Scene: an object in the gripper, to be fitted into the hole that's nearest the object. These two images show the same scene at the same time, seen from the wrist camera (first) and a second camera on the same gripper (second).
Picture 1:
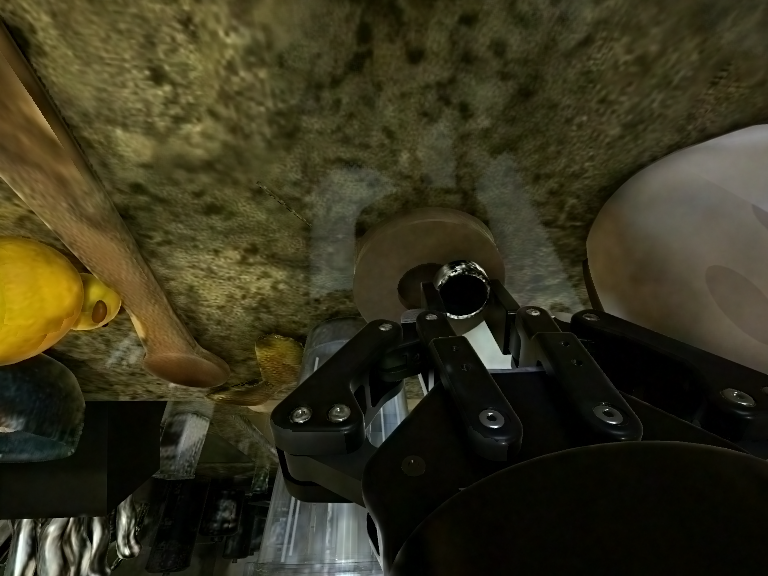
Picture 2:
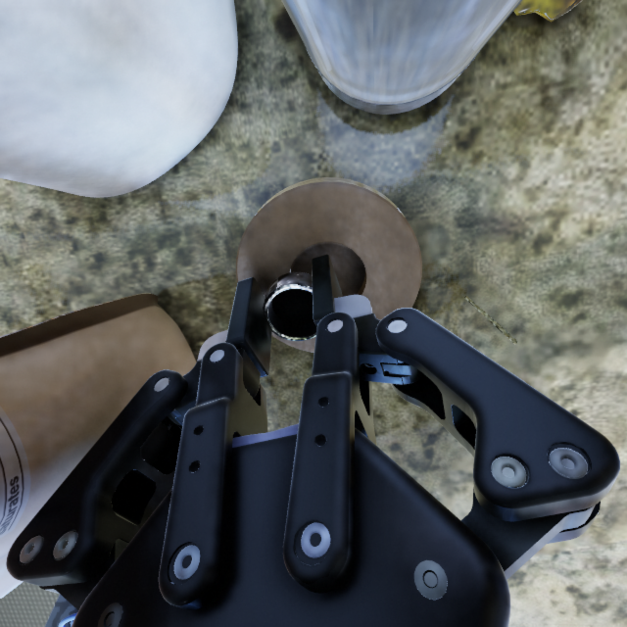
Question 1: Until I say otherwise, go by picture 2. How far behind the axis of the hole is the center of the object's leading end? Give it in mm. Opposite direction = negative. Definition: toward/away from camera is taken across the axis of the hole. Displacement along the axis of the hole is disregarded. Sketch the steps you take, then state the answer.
Picture 2: leading end at (297, 300), hole at (327, 279)
Picture 1: leading end at (459, 284), hole at (428, 290)
Let g be the gap along the axis, d the offset away from picture 2's camera, and s the offset to the right in picture 2
s ≈ -11.8 mm
In picture 2 it looks 9.7 mm out along the axis: 0.41 g + 0.91 d + 0.08 s = 9.7
In picture 1 it looks 0.1 mm out along the axis: 0.59 g - 0.66 d - 0.46 s = 0.1
Solving: g = 2.7 mm, d = 10.5 mm
Final answer: 10.5
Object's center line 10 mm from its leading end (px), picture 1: (462, 294)
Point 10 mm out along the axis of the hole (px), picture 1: (431, 301)
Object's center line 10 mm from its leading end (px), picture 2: (296, 312)
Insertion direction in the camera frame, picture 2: [0.05, -0.50, 0.87]
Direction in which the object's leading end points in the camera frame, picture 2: [0.01, -0.54, 0.84]
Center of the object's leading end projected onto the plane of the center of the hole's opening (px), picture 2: (298, 297)
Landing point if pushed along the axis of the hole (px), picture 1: (458, 281)
